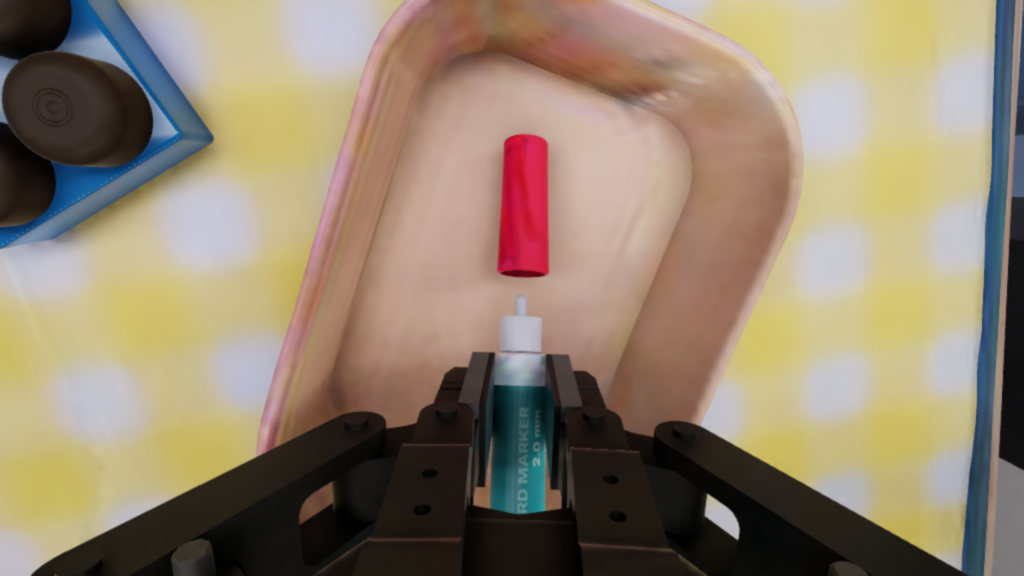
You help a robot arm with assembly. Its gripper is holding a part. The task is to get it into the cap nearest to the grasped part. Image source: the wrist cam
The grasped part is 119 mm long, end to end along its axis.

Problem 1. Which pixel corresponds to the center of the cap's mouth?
(522, 273)
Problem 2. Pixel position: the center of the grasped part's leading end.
(521, 294)
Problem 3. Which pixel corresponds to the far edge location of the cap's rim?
(522, 276)
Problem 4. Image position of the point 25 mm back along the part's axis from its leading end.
(520, 377)
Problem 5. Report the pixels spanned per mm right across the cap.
3.2
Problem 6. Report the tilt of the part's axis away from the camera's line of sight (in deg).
82
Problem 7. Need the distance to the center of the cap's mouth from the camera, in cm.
16.3 cm
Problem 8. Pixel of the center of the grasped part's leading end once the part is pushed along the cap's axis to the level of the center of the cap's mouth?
(522, 272)
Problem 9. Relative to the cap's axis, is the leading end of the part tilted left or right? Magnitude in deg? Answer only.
1 degree left
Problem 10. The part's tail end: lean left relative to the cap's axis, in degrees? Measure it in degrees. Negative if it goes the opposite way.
-1
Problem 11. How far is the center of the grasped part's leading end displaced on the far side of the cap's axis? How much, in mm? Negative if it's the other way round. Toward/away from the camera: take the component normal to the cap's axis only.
-1.7
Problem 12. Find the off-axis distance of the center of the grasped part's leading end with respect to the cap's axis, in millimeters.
1.7
